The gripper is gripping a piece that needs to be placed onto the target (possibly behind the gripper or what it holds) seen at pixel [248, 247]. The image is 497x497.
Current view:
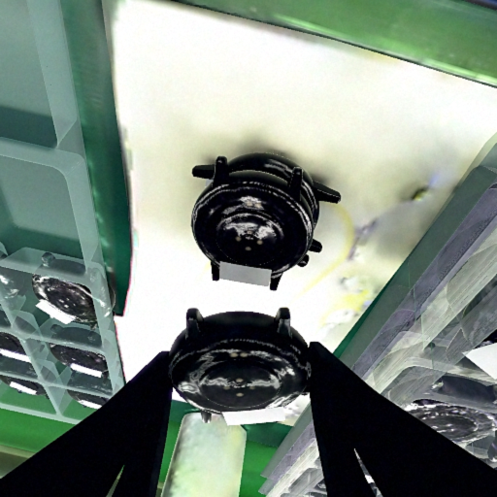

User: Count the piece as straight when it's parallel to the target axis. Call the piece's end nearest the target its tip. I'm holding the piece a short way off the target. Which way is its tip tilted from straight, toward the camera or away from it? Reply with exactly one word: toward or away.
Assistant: away
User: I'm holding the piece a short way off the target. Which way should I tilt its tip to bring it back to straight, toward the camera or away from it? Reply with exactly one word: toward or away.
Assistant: toward
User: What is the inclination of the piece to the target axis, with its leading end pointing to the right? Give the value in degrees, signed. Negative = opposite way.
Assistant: -8
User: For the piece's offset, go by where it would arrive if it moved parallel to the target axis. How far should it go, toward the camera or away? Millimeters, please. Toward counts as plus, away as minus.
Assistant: +19.3 mm
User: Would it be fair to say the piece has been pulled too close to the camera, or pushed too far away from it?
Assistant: pushed
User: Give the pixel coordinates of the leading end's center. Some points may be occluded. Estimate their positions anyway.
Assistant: (240, 353)
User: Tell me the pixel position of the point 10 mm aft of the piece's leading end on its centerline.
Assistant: (239, 381)
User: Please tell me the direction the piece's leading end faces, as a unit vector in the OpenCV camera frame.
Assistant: [-0.01, -0.59, 0.81]
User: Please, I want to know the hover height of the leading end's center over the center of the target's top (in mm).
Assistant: 30.8 mm
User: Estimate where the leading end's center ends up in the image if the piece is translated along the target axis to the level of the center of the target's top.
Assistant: (252, 285)
